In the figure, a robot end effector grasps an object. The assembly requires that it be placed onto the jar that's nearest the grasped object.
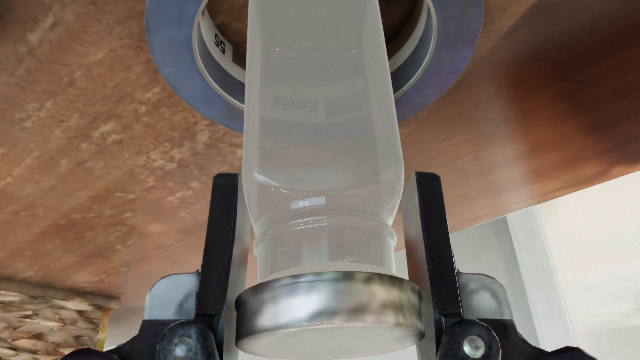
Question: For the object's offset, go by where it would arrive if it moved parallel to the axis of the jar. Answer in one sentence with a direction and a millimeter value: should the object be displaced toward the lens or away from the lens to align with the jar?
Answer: It should be displaced 6.1 mm away from the lens.
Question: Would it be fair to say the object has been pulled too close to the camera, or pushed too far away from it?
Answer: pulled
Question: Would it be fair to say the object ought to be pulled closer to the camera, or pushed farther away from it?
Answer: pushed
